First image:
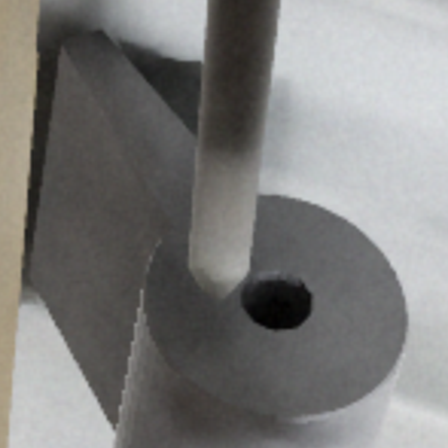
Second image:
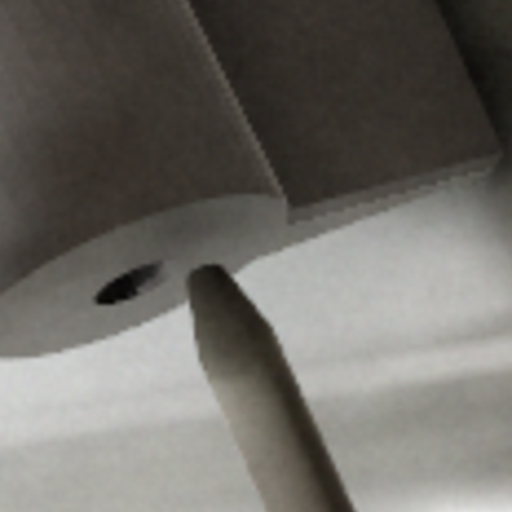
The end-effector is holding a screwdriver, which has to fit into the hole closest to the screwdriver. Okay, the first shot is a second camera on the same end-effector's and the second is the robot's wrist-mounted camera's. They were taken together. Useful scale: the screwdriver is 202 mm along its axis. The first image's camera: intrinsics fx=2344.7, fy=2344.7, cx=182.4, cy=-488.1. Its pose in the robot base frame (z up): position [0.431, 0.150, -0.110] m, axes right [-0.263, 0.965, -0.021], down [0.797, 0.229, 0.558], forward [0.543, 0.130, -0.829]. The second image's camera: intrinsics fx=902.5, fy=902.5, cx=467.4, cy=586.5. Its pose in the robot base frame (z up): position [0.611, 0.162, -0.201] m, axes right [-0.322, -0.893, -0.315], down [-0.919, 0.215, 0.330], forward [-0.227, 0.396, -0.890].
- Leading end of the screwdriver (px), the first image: (216, 285)
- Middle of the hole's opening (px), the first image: (277, 300)
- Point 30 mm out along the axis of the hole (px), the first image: (322, 104)
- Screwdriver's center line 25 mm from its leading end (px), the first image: (228, 178)
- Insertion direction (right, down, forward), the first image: [-0.13, 0.82, 0.56]
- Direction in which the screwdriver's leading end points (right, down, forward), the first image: [-0.04, 0.66, 0.75]
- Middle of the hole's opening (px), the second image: (137, 282)
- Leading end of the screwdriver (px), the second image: (205, 275)
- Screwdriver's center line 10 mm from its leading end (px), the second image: (255, 388)
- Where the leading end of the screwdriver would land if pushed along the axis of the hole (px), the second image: (187, 241)
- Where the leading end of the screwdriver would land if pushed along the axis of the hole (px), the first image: (212, 303)
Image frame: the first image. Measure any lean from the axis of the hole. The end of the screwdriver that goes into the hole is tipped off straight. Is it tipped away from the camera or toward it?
away
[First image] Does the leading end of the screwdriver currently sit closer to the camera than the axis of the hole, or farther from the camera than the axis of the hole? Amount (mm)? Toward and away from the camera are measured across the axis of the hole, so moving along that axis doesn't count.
2.4 mm closer
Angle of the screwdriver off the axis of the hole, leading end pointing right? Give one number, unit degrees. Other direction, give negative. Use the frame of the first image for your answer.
2
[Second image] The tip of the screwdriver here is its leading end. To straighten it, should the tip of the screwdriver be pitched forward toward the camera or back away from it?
The tip should be pitched forward toward the camera.
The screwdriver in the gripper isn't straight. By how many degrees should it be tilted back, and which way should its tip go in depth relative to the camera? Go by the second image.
15°, tip toward the camera
